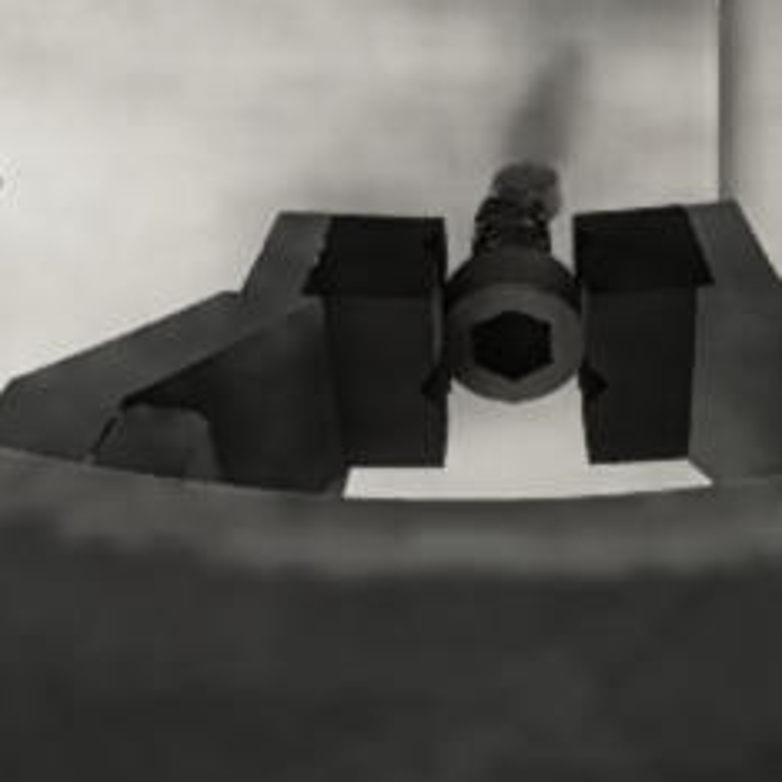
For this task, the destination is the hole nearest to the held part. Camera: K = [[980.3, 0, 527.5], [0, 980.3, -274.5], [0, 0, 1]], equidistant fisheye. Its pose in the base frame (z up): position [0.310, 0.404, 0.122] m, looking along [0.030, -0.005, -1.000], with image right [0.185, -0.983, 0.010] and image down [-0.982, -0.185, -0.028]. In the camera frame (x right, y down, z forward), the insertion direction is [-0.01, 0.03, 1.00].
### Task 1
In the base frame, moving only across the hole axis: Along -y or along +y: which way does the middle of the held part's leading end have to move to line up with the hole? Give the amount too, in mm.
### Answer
1.7 mm -y
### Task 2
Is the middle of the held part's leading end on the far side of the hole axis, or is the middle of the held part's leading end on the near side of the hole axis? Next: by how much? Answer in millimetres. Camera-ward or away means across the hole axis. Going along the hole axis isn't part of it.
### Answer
0.1 mm to the near side
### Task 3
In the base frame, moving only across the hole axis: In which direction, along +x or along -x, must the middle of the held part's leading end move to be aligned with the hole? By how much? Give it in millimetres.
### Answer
0.2 mm +x
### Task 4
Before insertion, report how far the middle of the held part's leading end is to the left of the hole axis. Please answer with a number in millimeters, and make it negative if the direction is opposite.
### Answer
1.7
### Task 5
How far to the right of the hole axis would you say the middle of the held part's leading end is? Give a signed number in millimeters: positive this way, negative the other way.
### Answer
-1.7
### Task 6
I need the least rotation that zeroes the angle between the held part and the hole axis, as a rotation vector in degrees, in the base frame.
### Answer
[0, -4, 0]
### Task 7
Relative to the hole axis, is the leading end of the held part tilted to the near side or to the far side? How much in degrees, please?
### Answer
4.0 degrees to the far side
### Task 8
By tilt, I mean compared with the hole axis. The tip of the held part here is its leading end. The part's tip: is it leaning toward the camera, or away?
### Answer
away
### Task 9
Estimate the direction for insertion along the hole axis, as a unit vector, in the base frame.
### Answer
[0.00, 0.00, -1.00]
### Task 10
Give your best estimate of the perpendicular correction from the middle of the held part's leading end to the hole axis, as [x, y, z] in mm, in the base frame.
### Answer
[0.2, -1.7, 0.0]
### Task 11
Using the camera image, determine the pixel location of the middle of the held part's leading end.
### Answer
[511, 219]
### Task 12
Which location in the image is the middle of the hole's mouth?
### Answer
[526, 196]
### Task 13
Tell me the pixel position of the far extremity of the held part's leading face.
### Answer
[511, 252]
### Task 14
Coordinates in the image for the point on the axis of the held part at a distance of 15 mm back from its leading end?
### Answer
[512, 278]
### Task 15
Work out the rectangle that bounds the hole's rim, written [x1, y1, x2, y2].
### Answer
[487, 162, 564, 229]
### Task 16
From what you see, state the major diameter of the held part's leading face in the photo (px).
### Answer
75
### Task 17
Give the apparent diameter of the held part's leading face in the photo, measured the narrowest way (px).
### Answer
65
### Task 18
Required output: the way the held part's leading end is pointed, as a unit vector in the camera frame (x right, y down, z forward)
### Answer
[-0.02, 0.10, 1.00]
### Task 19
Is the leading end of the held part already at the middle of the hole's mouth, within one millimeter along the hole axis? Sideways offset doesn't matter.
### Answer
no
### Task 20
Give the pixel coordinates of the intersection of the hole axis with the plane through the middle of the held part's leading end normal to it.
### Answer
[526, 220]
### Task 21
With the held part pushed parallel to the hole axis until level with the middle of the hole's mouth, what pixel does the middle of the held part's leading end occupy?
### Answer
[511, 195]
